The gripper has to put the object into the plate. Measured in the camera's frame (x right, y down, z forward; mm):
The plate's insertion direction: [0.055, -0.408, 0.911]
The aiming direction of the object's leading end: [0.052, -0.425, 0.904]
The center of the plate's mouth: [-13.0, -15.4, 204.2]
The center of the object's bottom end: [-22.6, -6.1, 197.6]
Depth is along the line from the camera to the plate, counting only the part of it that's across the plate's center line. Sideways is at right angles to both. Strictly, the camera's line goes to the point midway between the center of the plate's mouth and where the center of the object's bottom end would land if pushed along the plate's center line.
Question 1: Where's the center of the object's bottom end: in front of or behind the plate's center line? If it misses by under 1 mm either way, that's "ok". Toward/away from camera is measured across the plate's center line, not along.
Behind
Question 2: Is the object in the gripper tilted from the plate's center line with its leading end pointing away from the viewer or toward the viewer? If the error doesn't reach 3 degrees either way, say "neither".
neither
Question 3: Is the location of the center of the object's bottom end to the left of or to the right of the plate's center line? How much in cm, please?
0.63 cm left
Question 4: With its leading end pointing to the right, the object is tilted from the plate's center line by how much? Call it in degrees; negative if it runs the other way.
-1
